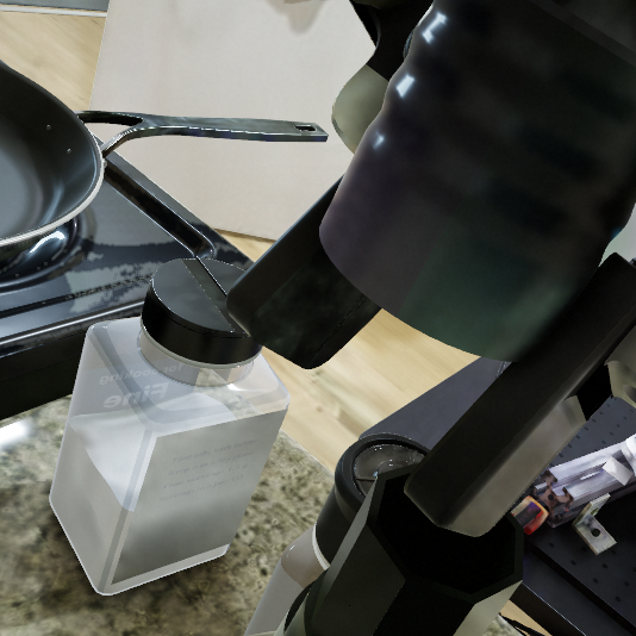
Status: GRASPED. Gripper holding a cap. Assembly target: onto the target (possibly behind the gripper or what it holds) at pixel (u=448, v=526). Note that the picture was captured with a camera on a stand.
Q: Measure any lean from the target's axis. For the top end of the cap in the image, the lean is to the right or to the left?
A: right
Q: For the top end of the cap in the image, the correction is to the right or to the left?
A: left
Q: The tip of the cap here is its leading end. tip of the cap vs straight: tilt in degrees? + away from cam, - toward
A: -7.7°
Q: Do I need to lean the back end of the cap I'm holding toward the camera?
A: Yes.
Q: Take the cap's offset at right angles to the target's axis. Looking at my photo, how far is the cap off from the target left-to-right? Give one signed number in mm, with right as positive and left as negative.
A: -17.0 mm
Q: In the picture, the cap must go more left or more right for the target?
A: More right
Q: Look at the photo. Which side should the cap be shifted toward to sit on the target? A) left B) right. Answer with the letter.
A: B
